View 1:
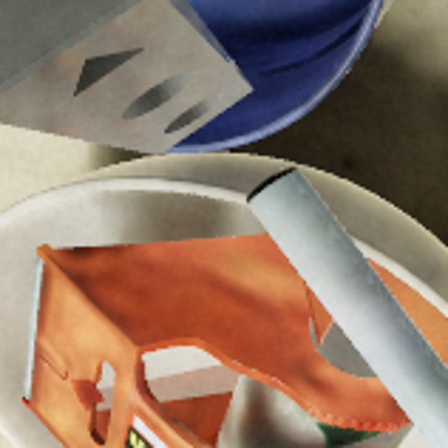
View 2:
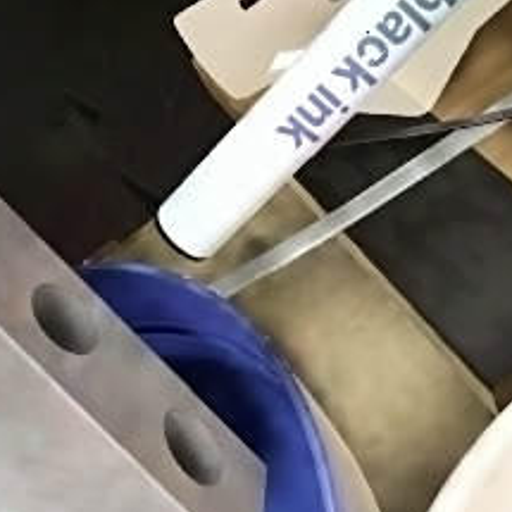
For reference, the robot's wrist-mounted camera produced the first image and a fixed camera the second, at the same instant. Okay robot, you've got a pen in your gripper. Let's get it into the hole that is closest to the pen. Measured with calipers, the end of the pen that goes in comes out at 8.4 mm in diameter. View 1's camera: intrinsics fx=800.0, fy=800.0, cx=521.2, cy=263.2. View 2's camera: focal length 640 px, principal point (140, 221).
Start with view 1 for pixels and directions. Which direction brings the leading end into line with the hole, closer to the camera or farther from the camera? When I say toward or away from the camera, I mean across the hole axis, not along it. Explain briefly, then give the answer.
View 1: leading end at (269, 181), hole at (158, 95)
View 2: leading end at (178, 239), hole at (65, 318)
Let g be the gap along the axis, d the offset away from view 1's camera, and s the offset to the right in view 1
s ≈ 4.5 mm
In view 1 it looks 16.6 mm out along the axis: 0.98 g + 0.22 d = 16.6
In view 2 it looks 1.9 mm across the axis (down is positive): 1.0 d - 0.02 s = 1.9
Solving: g = 16.5 mm, d = 2.0 mm
Answer: closer

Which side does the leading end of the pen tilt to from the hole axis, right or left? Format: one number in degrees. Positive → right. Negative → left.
1

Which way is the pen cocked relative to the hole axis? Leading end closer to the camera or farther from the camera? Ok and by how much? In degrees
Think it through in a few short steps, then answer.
If it were straight, the pen would be seen about 86° from end-on
It's seen about 81° from end-on
Its back end leans 86 - 81 = 5° closer to the camera, so its leading end points farther from the camera
Answer: farther, 5°
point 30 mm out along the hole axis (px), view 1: (304, 280)
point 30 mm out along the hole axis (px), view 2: (243, 159)
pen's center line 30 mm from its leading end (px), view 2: (365, 44)
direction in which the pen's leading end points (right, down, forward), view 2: [-0.62, 0.68, 0.40]
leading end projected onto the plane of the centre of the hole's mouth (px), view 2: (89, 316)
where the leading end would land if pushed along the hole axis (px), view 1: (189, 79)
